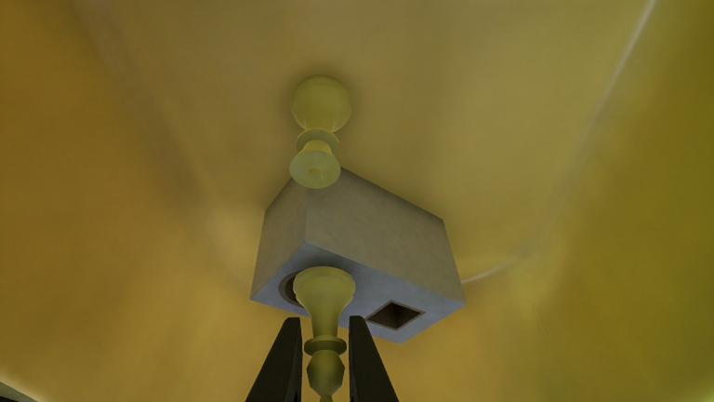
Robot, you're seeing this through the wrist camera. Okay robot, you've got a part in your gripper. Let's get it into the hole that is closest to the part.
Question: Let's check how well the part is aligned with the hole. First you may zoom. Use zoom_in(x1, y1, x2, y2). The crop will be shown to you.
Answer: zoom_in(210, 152, 460, 402)
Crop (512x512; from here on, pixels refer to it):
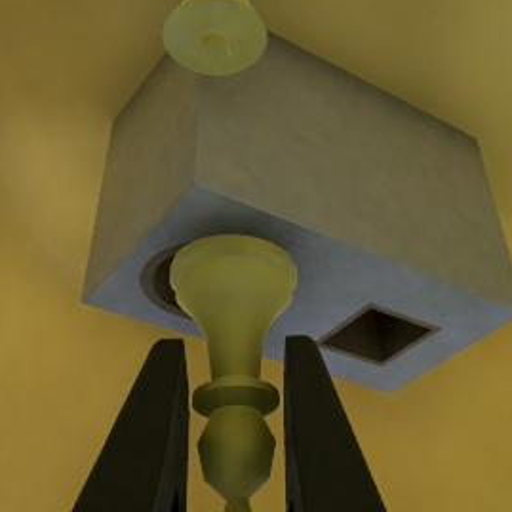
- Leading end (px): [234, 268]
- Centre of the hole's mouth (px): [218, 284]
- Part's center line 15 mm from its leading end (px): [232, 377]
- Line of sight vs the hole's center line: 58°
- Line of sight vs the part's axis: 57°
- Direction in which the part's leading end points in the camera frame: [-0.05, -0.71, 0.71]
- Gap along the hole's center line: 2.7 mm
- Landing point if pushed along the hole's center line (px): [234, 251]
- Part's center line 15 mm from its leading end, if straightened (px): [232, 377]
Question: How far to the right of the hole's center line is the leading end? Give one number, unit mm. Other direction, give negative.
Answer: 2.1
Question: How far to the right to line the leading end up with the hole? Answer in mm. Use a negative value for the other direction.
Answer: -2.1
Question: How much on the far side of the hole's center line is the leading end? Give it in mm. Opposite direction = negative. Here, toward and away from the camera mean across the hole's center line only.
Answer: -8.2
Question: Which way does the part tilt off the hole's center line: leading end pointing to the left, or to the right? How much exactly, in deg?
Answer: 0°
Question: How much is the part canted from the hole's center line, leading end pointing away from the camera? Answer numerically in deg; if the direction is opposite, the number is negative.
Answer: -1
